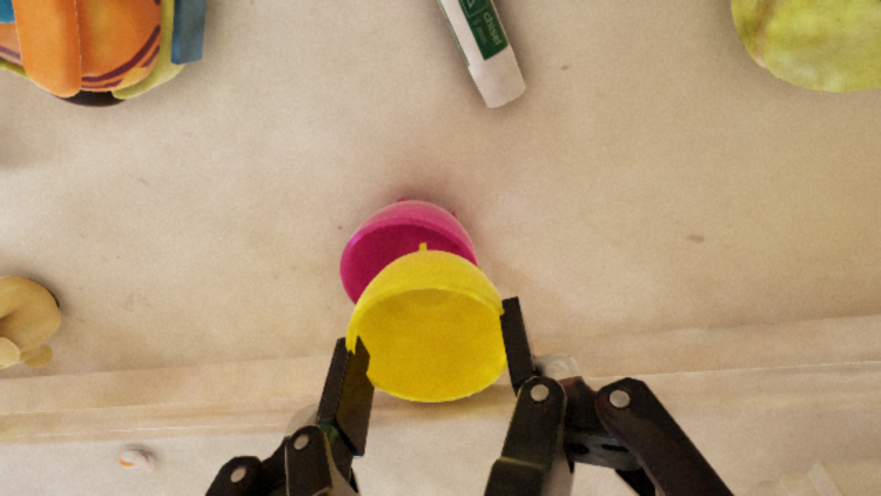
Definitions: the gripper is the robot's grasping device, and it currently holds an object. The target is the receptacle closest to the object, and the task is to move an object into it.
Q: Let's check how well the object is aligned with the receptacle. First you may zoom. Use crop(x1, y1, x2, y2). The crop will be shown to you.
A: crop(300, 170, 590, 460)
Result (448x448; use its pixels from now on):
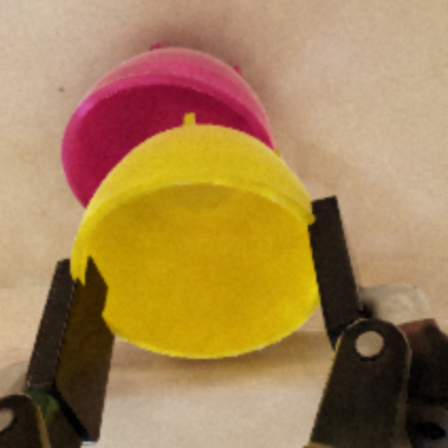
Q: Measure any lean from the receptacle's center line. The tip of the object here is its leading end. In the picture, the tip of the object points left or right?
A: left
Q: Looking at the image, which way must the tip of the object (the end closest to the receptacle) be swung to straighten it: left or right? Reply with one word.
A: right
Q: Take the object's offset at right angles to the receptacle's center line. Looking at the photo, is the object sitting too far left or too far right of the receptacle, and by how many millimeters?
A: Too far right, 9.9 mm
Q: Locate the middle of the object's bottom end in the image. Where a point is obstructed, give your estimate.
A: [203, 181]
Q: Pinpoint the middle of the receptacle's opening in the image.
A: [167, 170]
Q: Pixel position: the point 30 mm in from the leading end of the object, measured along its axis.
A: [201, 262]
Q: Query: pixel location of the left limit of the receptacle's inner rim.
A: [68, 151]
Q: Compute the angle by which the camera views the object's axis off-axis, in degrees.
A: 39 deg
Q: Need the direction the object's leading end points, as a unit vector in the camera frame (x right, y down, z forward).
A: [0.00, -0.56, 0.83]
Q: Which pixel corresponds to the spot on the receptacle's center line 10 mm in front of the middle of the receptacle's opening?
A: [162, 194]
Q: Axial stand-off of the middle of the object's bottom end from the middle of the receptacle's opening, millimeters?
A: 2.4 mm
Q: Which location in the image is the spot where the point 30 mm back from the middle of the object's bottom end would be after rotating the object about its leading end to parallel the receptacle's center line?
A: [190, 262]
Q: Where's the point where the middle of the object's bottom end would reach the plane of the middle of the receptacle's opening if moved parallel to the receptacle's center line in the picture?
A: [204, 175]
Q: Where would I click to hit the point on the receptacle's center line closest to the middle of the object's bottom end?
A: [166, 176]
